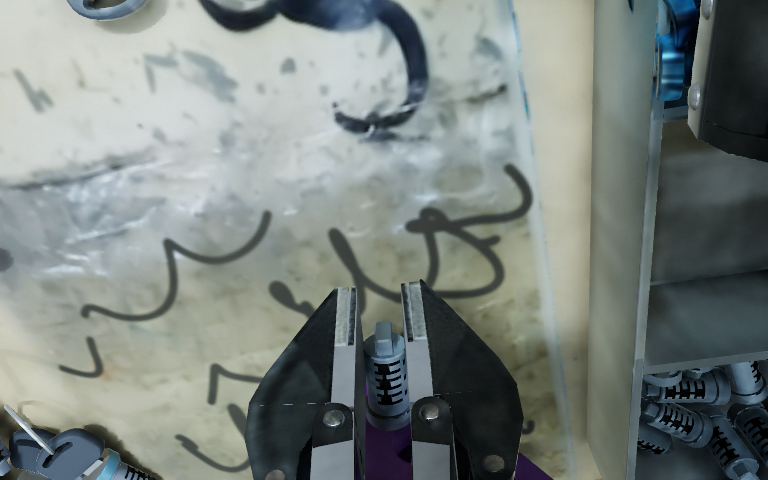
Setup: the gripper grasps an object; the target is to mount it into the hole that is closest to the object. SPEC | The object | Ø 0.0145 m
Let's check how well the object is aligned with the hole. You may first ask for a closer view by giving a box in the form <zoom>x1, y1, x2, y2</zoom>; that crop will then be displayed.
<zoom>280, 250, 510, 480</zoom>
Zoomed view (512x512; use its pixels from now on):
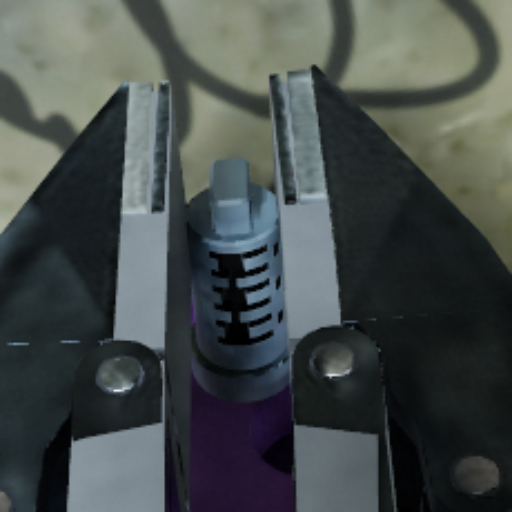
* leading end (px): (245, 361)
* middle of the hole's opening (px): (309, 426)
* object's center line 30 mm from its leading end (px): (230, 185)
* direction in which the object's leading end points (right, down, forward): [0.07, 0.88, 0.48]
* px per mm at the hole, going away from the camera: 5.5

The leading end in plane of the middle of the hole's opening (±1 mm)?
no
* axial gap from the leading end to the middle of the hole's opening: 19.0 mm
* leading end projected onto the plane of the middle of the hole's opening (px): (257, 459)

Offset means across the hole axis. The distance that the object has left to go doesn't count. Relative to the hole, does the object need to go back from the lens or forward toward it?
Back from the lens, 4.8 mm.

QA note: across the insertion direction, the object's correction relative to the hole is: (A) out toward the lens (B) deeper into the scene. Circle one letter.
B

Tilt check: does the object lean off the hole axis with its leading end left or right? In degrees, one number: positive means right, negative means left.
-1.4

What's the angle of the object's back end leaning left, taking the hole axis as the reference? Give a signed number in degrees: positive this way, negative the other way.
-1.4
